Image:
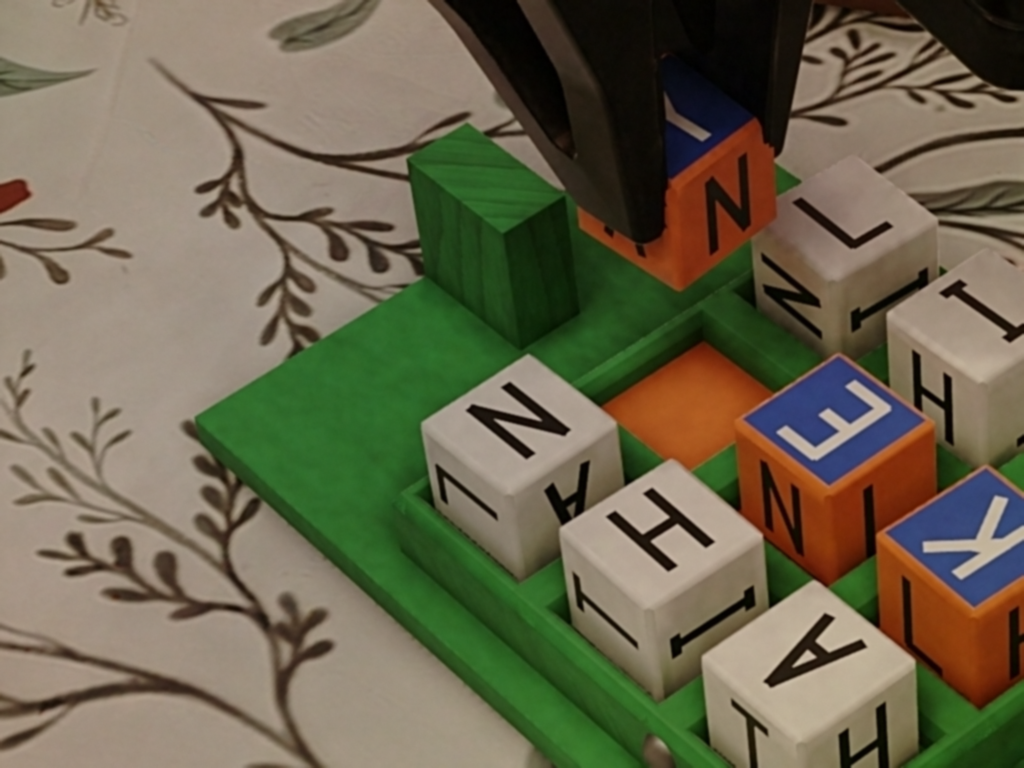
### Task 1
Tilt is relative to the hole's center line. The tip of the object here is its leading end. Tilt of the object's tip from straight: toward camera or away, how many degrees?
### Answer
Away, 2°

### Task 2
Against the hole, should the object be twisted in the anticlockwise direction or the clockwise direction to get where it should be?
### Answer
clockwise
